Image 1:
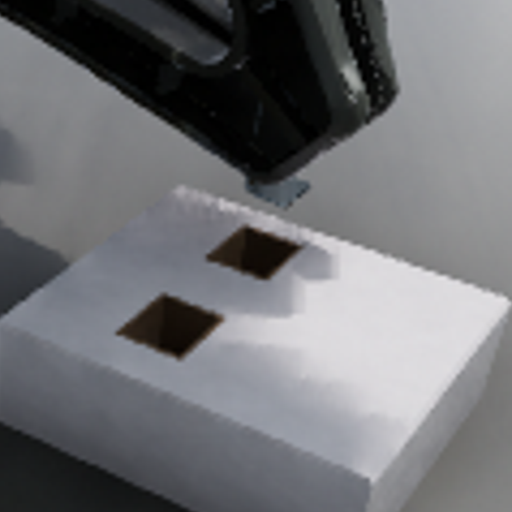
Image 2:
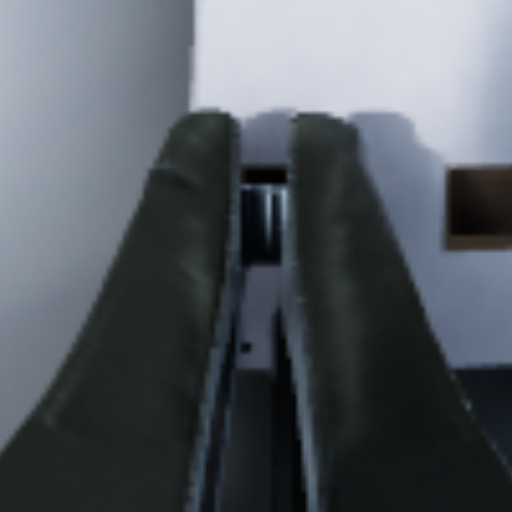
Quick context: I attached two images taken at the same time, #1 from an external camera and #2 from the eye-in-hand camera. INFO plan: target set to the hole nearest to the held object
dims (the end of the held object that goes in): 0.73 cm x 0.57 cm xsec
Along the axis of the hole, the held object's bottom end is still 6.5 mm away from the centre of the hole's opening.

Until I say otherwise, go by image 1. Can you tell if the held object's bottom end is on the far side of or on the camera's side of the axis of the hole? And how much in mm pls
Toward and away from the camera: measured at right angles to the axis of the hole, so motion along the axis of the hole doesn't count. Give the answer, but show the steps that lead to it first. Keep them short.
Leading end at [276, 190], hole at [255, 252]
Gap along the axis ≈ 6.5 mm
Pushed straight in, it lands at [268, 240]
Its miss has a component of 13.3 px away from the camera
Scale that way ≈ 4.36 px/mm
Offset = 13.3 / 4.36 = 3.1 mm
Answer: 3.1 mm to the far side

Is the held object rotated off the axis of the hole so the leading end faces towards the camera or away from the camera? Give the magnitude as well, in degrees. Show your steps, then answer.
If it were straight, the held object would be seen about 63° from end-on
It's seen about 65° from end-on
Its tail end leans 65 - 63 = 2° away from the camera, so its leading end points towards the camera
Answer: 2° towards

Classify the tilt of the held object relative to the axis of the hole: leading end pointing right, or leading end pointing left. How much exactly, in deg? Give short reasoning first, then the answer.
Leading end at [276, 190]
10 mm back along its center line: [298, 106]
If it were straight, that would be at [289, 106]
The difference has a component of 8.7 px right
At about 9.3 px/mm, that's 8.7 / 9.3 = 0.9 mm
Its tail end leans asin(0.9 / 10) = 5° that way, so its leading end points left
Answer: 5° left
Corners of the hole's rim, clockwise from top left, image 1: [210, 257], [245, 227], [299, 246], [265, 278]
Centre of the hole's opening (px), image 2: [291, 209]
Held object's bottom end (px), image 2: [259, 217]
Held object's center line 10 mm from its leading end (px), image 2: [260, 223]
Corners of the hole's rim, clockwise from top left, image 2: [243, 170], [340, 172], [337, 248], [241, 246]
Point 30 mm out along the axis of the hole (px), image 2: [337, 258]
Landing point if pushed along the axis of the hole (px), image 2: [253, 208]
